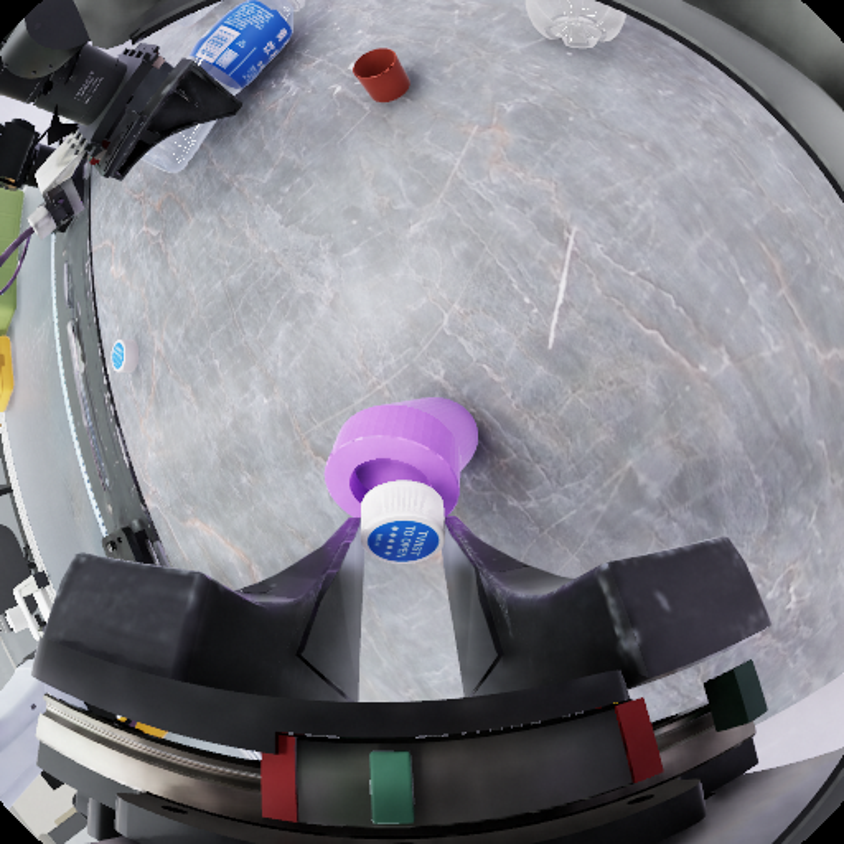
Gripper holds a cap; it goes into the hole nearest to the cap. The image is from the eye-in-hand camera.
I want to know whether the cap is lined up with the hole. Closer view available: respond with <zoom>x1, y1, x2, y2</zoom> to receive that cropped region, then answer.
<zoom>280, 390, 480, 590</zoom>
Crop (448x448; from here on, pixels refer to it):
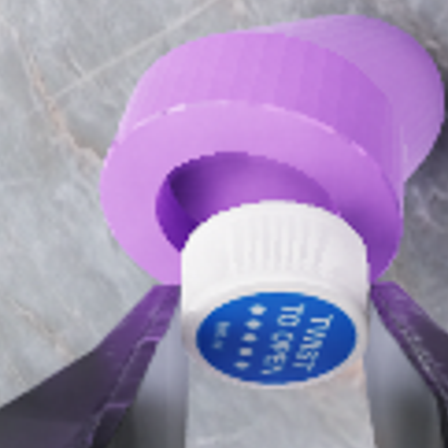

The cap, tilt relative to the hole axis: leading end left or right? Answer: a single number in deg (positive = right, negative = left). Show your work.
Leading end at (274, 265)
10 mm back along its center line: (275, 312)
If it were straight, that would be at (265, 312)
The difference has a component of 10.0 px right
At about 6.31 px/mm, that's 10.0 / 6.31 = 1.6 mm
Its rear end leans asin(1.6 / 10) = 9° that way, so its leading end points left
=> -9

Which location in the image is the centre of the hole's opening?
(247, 222)

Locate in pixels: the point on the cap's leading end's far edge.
(262, 319)

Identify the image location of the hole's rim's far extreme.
(237, 280)

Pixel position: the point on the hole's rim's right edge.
(340, 241)

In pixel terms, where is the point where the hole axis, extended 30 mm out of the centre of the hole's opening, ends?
(216, 364)

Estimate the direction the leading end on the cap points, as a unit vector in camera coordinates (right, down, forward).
[-0.06, -0.60, 0.80]

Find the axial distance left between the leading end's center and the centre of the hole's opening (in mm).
8.9

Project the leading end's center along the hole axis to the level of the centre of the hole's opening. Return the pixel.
(281, 226)

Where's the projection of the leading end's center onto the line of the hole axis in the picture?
(238, 261)
